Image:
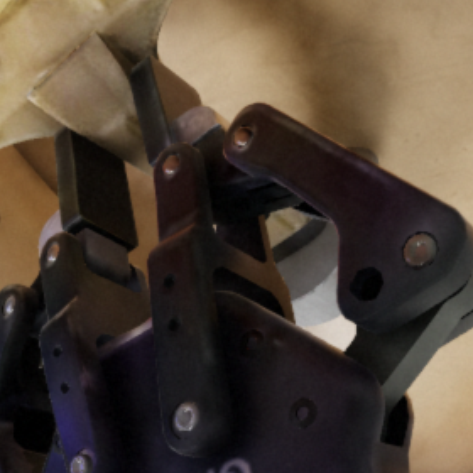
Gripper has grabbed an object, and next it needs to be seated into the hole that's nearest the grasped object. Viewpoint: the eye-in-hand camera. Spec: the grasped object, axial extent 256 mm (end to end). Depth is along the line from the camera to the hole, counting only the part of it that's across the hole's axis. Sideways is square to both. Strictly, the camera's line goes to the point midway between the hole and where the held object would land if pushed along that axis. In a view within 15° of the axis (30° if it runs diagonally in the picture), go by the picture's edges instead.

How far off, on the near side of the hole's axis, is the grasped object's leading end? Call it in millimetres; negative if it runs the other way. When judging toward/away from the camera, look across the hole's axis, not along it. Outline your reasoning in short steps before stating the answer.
Leading end at [280, 214], hole at [282, 222]
Gap along the axis ≈ 1.7 mm
Pushed straight in, it lands at [282, 216]
Its miss has a component of 3.1 px to the far side
Scale that way ≈ 2.03 px/mm
Offset = 3.1 / 2.03 = 1.5 mm
Final answer: -1.5

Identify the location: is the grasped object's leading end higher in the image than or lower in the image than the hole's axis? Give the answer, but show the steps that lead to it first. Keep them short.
Leading end at [280, 214], hole at [282, 222]
Gap along the axis ≈ 1.7 mm
Pushed straight in, it lands at [282, 216]
Its miss has a component of 5.6 px toward the top of the picture
Scale that way ≈ 2.8 px/mm
Offset = 5.6 / 2.8 = 2.0 mm
Final answer: higher

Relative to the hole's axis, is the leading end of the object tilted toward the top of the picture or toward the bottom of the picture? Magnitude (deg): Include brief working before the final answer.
Leading end at [280, 214]
50 mm back along its center line: [189, 146]
If it were straight, that would be at [189, 148]
The difference has a component of 1.7 px toward the top of the picture
At about 3.24 px/mm, that's 1.7 / 3.24 = 0.5 mm
Its back end leans asin(0.5 / 50) = 1° that way, so its leading end points toward the bottom of the picture
Final answer: 1° down
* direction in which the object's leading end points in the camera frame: [0.65, 0.48, 0.60]
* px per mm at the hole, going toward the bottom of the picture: 2.8
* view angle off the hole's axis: 43°
